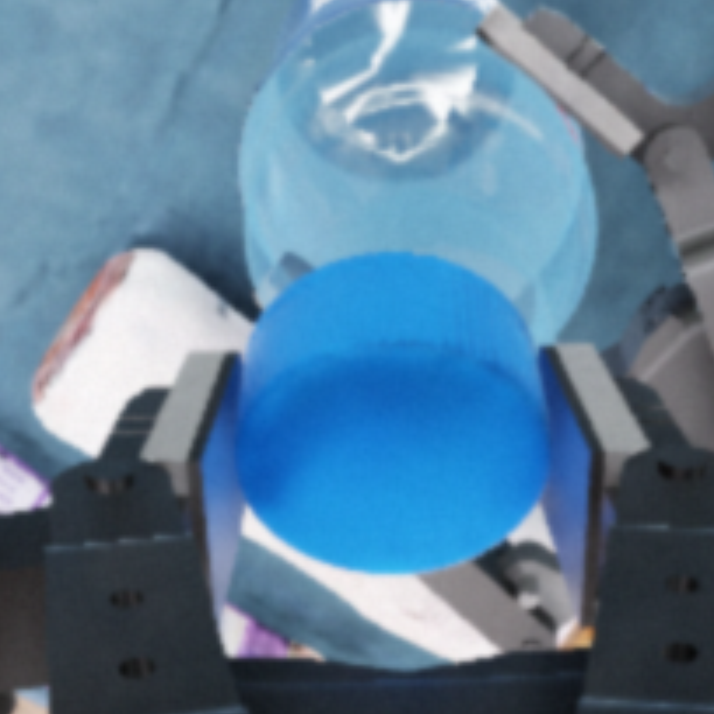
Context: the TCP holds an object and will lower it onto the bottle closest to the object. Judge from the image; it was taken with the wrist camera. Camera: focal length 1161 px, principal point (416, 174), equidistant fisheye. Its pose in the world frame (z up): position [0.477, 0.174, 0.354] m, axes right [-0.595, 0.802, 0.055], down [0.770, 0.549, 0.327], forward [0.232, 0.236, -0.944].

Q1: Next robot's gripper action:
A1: Swing the object's back end 9° closer to the camera, pivoting on its leading end. Move the object 7 mm right. Then slide it straight on.

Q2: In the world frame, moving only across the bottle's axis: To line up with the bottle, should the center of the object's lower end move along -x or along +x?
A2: -x

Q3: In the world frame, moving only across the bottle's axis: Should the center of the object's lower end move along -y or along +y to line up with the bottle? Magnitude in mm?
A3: 6 mm +y

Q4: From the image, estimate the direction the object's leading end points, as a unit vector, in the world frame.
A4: [-0.13, -0.08, -0.99]

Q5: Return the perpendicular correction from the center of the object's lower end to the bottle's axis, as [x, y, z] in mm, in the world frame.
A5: [-4.2, 5.8, 0.0]

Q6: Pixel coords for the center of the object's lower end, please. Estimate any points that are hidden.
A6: (390, 375)

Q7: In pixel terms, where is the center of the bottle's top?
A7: (439, 355)

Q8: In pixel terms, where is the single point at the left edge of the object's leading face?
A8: (245, 387)

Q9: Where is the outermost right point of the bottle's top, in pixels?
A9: (556, 341)

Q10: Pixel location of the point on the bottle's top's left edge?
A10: (321, 368)

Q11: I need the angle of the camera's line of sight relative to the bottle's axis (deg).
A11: 28

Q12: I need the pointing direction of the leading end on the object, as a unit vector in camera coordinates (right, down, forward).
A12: [-0.04, -0.47, 0.88]

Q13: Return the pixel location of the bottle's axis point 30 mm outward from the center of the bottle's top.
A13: (457, 471)

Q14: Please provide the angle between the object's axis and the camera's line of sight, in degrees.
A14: 38

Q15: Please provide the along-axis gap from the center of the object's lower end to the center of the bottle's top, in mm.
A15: 6

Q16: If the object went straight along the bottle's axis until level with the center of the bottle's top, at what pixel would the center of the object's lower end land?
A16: (389, 356)
